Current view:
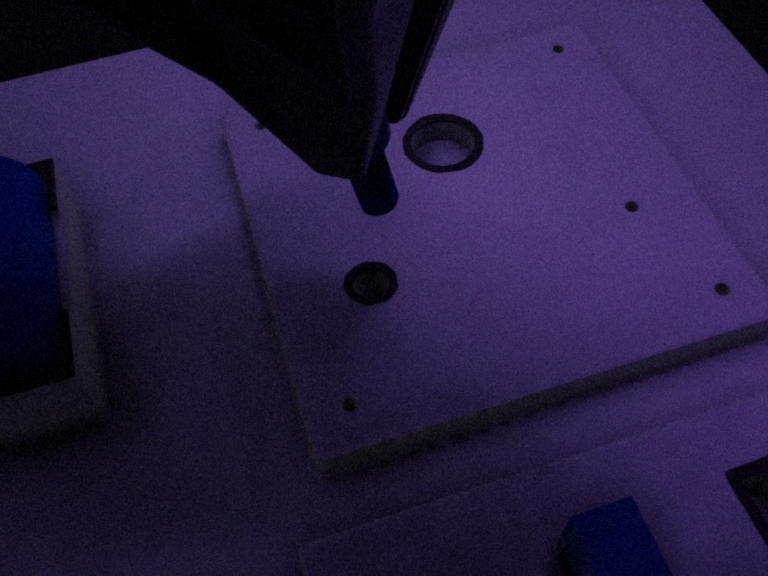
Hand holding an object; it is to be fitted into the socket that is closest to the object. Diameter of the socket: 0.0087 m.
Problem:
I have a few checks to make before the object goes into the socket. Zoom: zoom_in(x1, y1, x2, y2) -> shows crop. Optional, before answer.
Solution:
zoom_in(280, 100, 480, 300)
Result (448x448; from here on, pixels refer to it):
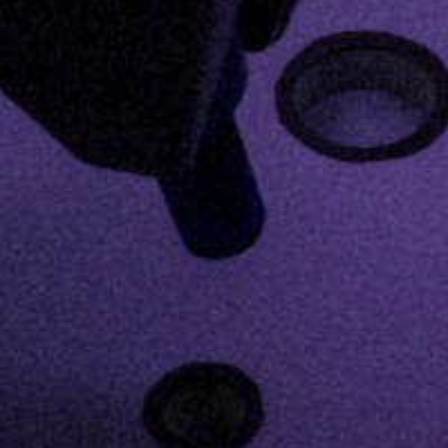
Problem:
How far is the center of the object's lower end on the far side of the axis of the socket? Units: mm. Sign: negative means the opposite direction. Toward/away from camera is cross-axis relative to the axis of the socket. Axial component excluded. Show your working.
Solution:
Leading end at [223, 225], socket at [203, 409]
Gap along the axis ≈ 28.7 mm
Pushed straight in, it lands at [237, 398]
Its miss has a component of 7.6 px away from the camera
Scale that way ≈ 7.71 px/mm
Offset = 7.6 / 7.71 = 1.0 mm
Answer: 1.0
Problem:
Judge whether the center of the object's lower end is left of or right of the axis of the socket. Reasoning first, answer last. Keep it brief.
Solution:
Leading end at [223, 225], socket at [203, 409]
Gap along the axis ≈ 28.7 mm
Pushed straight in, it lands at [237, 398]
Its miss has a component of 34.9 px right
Scale that way ≈ 9.33 px/mm
Offset = 34.9 / 9.33 = 3.7 mm
Answer: right
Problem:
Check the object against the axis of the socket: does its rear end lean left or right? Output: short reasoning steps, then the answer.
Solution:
Leading end at [223, 225]
10 mm back along its center line: [200, 160]
If it were straight, that would be at [217, 152]
The difference has a component of 18.2 px left
At about 11.28 px/mm, that's 18.2 / 11.28 = 1.6 mm
Its rear end leans asin(1.6 / 10) = 9° that way, so its leading end points right
Answer: left
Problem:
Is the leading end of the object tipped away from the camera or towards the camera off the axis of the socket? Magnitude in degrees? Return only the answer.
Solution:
away, 4°
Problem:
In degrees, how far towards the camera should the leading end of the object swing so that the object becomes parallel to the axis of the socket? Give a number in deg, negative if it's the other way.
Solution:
4
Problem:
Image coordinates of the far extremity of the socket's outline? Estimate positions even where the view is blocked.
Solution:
[200, 375]
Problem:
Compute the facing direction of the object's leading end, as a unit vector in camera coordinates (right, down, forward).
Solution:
[0.20, 0.47, 0.86]
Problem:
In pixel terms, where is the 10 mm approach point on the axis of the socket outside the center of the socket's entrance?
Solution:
[197, 354]
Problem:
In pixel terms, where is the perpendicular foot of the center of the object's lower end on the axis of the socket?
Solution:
[184, 237]
